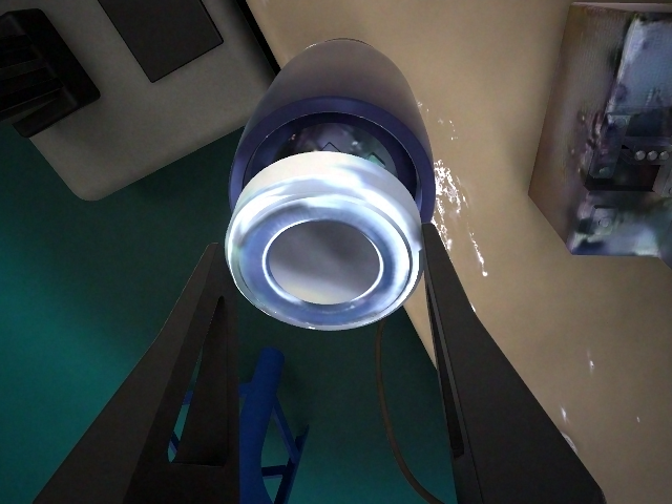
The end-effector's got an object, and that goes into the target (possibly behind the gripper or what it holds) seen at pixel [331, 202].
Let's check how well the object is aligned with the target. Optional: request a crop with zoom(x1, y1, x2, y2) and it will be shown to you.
zoom(70, 0, 450, 380)
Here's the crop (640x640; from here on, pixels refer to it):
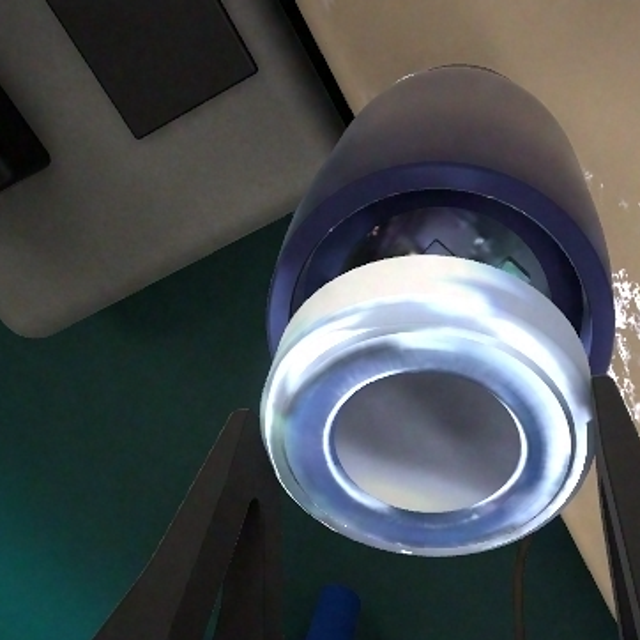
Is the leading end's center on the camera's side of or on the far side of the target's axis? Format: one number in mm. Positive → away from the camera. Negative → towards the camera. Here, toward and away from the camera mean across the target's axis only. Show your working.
Leading end at (431,397), target at (439,340)
Gap along the axis ≈ 17.7 mm
Pushed straight in, it lands at (436,357)
Its miss has a component of 17.2 px away from the camera
Scale that way ≈ 4.39 px/mm
Offset = 17.2 / 4.39 = 3.9 mm
=> 3.9
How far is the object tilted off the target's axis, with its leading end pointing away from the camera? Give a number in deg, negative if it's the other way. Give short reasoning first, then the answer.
If it were straight, the object would be seen about 28° from end-on
It's seen about 38° from end-on
Its tail end leans 38 - 28 = 10° away from the camera, so its leading end points towards the camera
=> -10
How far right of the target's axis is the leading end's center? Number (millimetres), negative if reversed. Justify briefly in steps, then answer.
Leading end at (431,397), target at (439,340)
Gap along the axis ≈ 17.7 mm
Pushed straight in, it lands at (436,357)
Its miss has a component of 1.4 px left
Scale that way ≈ 4.82 px/mm
Offset = 1.4 / 4.82 = 0.3 mm
=> -0.3
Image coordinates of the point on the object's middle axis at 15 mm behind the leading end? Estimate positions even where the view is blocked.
(427,449)
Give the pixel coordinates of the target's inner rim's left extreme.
(289,323)
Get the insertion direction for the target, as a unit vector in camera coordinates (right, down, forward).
[0.04, -0.50, 0.87]
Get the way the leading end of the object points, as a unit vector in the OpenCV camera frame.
[0.04, -0.64, 0.77]
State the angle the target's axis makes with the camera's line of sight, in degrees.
24°
